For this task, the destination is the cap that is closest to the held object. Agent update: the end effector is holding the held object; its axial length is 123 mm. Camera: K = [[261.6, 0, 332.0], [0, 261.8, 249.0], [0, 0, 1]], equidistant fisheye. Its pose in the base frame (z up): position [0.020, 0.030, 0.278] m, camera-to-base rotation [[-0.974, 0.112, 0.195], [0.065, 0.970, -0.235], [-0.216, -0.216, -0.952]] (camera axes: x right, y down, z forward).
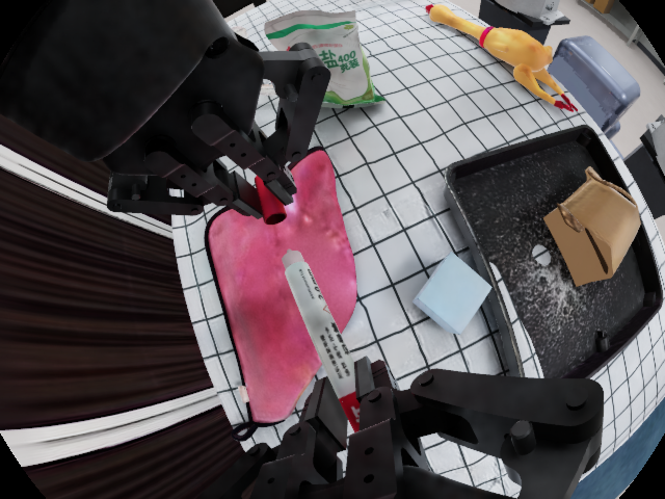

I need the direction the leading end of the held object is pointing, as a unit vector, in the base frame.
[0.41, -0.88, -0.25]
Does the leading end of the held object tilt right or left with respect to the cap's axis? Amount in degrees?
left, 3°
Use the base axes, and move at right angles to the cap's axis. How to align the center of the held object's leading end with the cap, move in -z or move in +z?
-z
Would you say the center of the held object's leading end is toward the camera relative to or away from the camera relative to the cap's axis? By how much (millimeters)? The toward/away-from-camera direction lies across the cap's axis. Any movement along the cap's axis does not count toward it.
toward, 4 mm
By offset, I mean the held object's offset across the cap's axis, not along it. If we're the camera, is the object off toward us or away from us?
toward us
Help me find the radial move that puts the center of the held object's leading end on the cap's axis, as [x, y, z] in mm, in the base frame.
[2.8, 0.8, -3.2]
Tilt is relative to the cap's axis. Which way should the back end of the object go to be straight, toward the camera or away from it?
Away from the camera, by 17°.
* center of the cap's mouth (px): (275, 219)
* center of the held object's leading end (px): (288, 249)
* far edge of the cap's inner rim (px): (277, 223)
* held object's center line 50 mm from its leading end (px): (318, 320)
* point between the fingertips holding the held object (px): (351, 389)
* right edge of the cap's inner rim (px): (285, 216)
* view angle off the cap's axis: 63°
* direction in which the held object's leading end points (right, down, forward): [-0.40, -0.75, 0.53]
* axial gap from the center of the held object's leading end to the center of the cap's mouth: 25 mm
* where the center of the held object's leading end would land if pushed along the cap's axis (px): (277, 215)
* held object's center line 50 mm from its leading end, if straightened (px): (315, 326)
